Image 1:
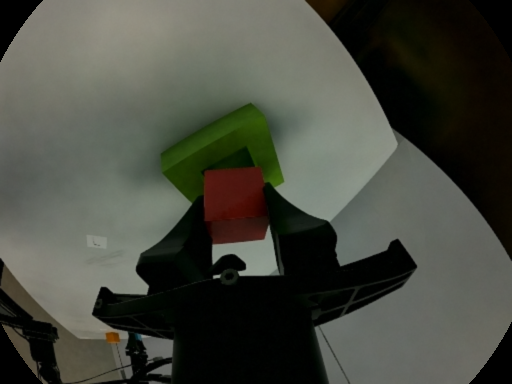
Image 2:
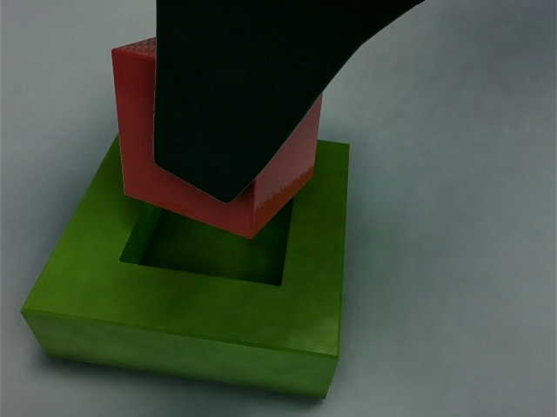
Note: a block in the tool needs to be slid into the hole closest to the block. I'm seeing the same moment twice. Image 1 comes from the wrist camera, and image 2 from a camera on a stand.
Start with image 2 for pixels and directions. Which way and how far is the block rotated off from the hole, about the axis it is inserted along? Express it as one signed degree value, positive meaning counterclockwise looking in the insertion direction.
-20°
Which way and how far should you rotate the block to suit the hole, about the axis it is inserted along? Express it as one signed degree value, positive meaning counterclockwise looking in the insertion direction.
+20°
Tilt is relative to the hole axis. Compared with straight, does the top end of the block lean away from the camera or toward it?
away
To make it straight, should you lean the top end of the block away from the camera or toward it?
toward
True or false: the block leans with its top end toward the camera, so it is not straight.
False
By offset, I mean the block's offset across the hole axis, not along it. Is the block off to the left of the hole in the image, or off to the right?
It's off to the right.
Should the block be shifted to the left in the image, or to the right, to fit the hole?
It should be shifted to the left.
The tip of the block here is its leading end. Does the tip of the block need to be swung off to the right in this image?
Yes.
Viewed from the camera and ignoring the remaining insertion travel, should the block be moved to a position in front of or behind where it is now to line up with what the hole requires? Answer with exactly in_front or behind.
in_front
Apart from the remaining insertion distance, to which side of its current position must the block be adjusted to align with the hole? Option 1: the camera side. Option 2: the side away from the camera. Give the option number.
1
